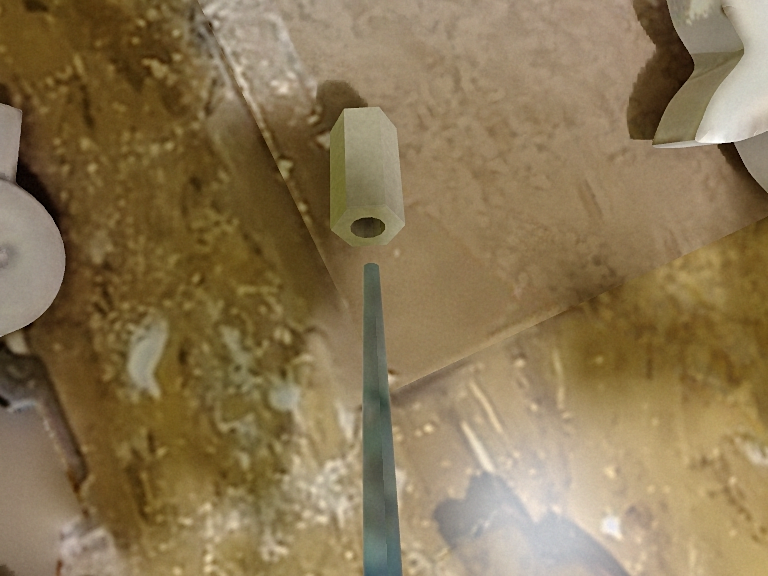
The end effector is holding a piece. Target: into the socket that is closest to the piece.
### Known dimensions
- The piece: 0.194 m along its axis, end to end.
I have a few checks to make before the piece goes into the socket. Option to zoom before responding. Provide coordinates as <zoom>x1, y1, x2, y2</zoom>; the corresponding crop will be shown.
<zoom>190, 120, 480, 410</zoom>
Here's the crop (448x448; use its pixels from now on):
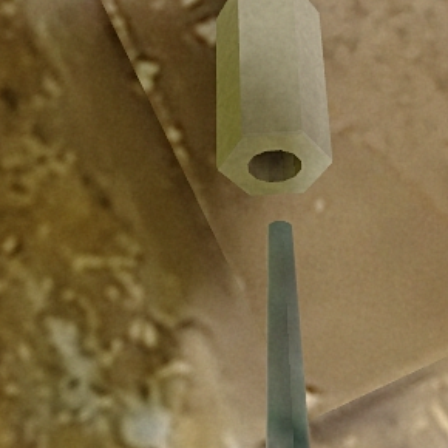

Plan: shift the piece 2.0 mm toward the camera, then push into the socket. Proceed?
Not yet. That move goes the wrong way. Tilt the piece's tail end 2° away from the camera, pivoting on its leading end. Shift the piece 2.0 mm away from the camera. Then guide it straight in.

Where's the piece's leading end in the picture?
(279, 227)

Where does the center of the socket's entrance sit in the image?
(274, 166)

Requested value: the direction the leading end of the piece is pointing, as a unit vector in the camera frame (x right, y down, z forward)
[-0.05, -0.85, 0.52]

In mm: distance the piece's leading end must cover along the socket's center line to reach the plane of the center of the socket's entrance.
11.9 mm

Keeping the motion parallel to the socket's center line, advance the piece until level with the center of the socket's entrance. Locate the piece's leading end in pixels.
(276, 158)

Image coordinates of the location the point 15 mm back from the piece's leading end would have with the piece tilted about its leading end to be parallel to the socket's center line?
(284, 325)
